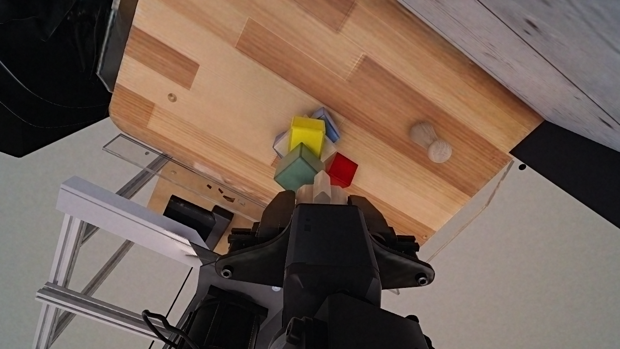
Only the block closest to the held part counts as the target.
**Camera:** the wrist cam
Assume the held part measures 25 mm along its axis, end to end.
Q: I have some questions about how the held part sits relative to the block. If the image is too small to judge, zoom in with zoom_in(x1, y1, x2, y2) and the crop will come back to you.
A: zoom_in(210, 100, 380, 270)
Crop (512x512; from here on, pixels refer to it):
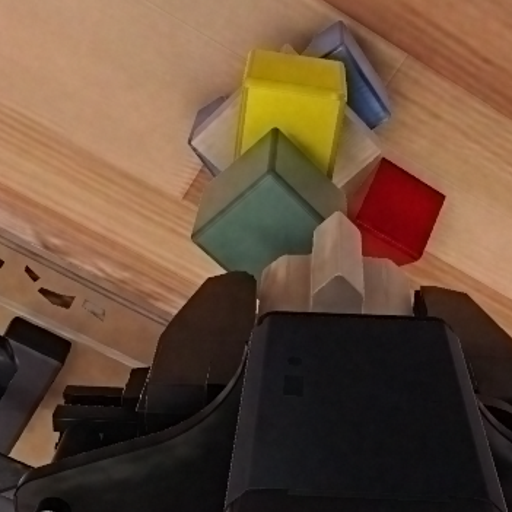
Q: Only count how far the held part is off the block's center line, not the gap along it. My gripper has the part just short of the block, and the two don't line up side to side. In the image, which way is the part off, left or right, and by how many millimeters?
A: Right, 15.9 mm
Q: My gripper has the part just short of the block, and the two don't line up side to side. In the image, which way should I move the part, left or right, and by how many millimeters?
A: Left, 15.9 mm
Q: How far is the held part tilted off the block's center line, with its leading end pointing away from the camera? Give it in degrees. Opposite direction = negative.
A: -2
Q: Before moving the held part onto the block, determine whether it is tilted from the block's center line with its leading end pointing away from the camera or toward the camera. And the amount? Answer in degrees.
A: toward, 2 degrees
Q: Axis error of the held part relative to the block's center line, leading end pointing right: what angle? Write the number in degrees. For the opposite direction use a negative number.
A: 1
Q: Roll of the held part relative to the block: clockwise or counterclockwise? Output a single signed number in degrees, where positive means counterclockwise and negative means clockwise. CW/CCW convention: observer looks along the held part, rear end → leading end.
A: 0
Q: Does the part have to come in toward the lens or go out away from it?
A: out
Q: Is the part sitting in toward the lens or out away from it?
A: in
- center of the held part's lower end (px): (334, 274)
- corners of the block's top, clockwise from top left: (187, 240), (270, 169), (351, 247), (269, 312)
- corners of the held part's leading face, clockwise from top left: (259, 271), (338, 208), (410, 277), (331, 334)
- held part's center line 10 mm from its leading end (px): (334, 299)
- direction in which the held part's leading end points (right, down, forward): [0.03, -0.51, 0.86]
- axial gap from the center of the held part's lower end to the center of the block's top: 19.3 mm
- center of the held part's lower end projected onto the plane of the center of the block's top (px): (333, 233)
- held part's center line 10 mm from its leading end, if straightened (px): (335, 298)
